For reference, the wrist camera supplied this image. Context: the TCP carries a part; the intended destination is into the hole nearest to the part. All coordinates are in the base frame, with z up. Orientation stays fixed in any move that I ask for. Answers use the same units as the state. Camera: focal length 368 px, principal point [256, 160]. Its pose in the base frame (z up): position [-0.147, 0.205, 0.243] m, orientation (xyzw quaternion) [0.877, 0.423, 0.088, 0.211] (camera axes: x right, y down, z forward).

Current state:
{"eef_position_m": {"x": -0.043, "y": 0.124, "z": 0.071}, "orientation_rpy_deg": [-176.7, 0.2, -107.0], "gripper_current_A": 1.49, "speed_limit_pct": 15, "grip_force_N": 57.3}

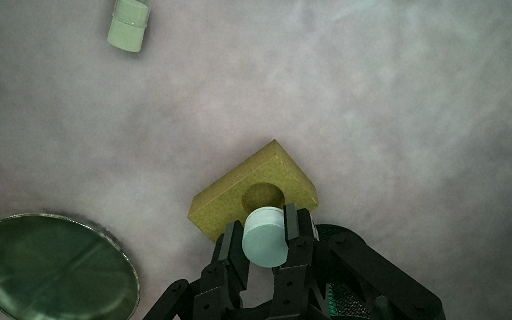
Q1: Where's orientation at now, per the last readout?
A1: [-176.7, 0.2, -107.0]
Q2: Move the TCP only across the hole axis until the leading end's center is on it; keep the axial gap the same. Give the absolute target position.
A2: {"x": -0.043, "y": 0.119, "z": 0.071}
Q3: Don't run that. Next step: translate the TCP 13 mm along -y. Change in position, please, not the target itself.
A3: {"x": 0.000, "y": -0.013, "z": 0.000}
